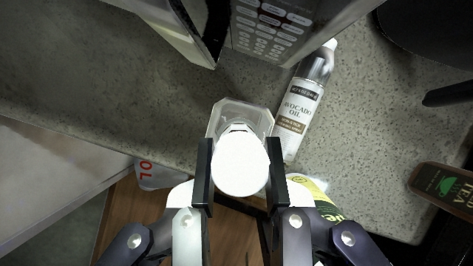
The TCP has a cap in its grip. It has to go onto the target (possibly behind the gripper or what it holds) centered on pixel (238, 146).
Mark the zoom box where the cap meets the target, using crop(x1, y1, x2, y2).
crop(190, 100, 290, 200)
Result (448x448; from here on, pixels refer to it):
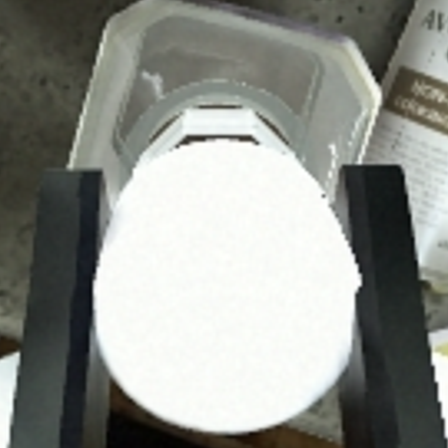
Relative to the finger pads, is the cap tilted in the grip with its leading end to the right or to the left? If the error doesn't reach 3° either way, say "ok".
ok
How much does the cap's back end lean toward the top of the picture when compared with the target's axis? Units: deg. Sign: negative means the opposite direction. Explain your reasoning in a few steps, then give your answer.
Leading end at (221, 253)
20 mm back along its center line: (226, 314)
If it were straight, that would be at (222, 303)
The difference has a component of 11.1 px toward the bottom of the picture
At about 8.61 px/mm, that's 11.1 / 8.61 = 1.3 mm
Its back end leans asin(1.3 / 20) = 4° that way, so its leading end points toward the top of the picture
Final answer: -4
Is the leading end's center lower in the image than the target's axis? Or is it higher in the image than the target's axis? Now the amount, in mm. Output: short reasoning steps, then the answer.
Leading end at (221, 253), target at (218, 209)
Gap along the axis ≈ 8.7 mm
Pushed straight on, it lands at (221, 237)
Its miss has a component of 27.4 px toward the bottom of the picture
Scale that way ≈ 6.78 px/mm
Offset = 27.4 / 6.78 = 4.0 mm
Final answer: lower, 4.0 mm
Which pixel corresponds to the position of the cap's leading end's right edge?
(340, 253)
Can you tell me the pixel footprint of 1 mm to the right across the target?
7.0
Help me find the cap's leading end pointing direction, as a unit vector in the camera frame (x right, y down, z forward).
[-0.01, -0.22, 0.98]
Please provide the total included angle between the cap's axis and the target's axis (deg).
4°
